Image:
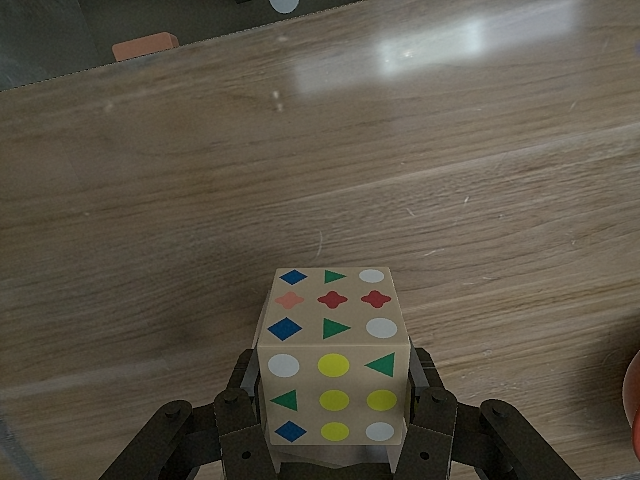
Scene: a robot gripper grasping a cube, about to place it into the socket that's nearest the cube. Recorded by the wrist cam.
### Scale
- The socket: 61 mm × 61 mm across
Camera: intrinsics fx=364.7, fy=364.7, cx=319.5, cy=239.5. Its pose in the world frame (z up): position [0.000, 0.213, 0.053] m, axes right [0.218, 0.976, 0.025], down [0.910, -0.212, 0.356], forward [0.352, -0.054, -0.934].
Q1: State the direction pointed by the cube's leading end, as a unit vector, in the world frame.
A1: [0.98, -0.18, -0.09]
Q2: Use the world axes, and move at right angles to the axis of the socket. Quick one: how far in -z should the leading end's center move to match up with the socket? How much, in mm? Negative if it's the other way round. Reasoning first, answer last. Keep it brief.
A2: Move right ≈ -0.4 mm, along [0.49, 0.80, 0.35]
Move away from the camera ≈ 4.1 mm, along [0.18, 0.30, -0.94]
z: -0.4 × 0.35 + 4.1 × -0.94 = -4.0 mm
Final answer: 4.0
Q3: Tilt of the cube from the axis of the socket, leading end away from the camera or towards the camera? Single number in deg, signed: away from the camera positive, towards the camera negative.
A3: 13
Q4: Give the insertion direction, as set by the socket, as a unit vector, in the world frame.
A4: [0.85, -0.52, 0.00]
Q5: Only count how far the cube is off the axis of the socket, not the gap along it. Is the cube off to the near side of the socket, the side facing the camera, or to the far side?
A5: near
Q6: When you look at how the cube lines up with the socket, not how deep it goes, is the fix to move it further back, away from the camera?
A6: Yes
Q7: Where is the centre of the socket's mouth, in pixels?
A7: (326, 408)
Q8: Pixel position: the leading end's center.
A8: (334, 392)
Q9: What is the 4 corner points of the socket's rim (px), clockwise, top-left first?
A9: (275, 356), (371, 381), (392, 476), (262, 448)
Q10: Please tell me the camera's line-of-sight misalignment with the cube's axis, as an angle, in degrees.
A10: 41°
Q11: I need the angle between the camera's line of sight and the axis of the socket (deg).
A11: 48°
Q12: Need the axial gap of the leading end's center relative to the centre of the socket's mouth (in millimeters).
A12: 14.9 mm
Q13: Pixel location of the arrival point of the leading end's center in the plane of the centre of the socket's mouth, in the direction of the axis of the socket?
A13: (324, 414)
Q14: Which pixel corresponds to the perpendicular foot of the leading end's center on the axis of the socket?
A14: (336, 387)
